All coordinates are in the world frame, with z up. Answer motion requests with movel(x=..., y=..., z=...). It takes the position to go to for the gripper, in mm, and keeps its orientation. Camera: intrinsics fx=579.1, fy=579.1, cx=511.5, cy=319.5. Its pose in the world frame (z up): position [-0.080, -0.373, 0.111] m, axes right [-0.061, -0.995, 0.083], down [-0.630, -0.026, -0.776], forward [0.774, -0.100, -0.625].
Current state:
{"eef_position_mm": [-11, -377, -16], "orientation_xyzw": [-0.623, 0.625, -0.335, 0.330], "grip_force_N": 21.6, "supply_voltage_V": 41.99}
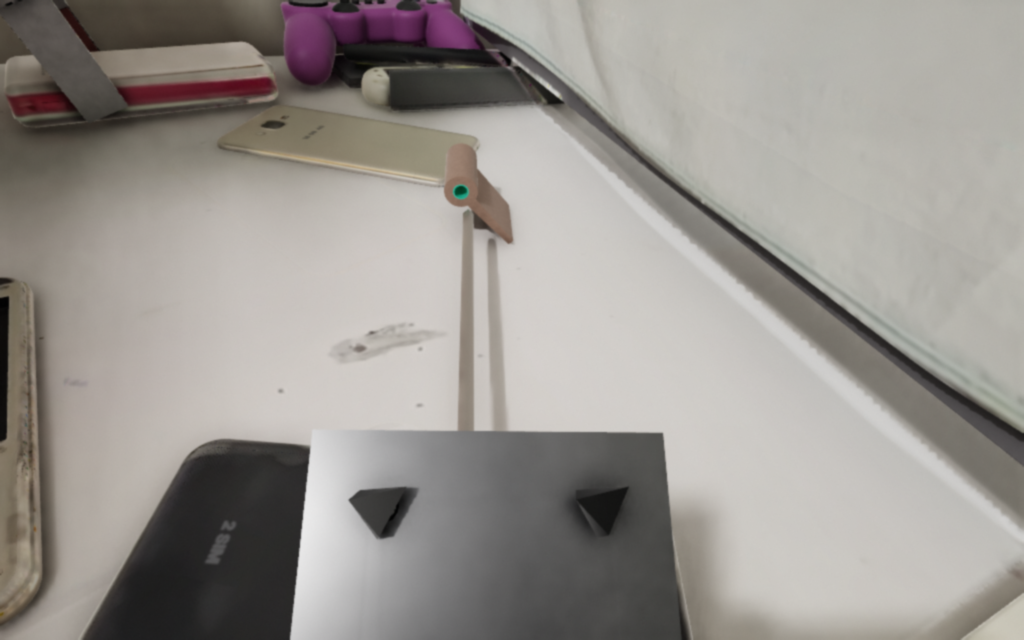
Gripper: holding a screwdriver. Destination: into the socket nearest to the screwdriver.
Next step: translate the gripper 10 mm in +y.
movel(x=-11, y=-367, z=-16)

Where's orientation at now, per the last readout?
[-0.623, 0.625, -0.335, 0.330]

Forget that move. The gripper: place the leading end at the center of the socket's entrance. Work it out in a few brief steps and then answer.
Now at [-11, -377, -16]
Move by [10, 4, 4]
x: -11 + 10 = -1
y: -377 + 4 = -373
z: -16 + 4 = -12
=> movel(x=-1, y=-373, z=-12)
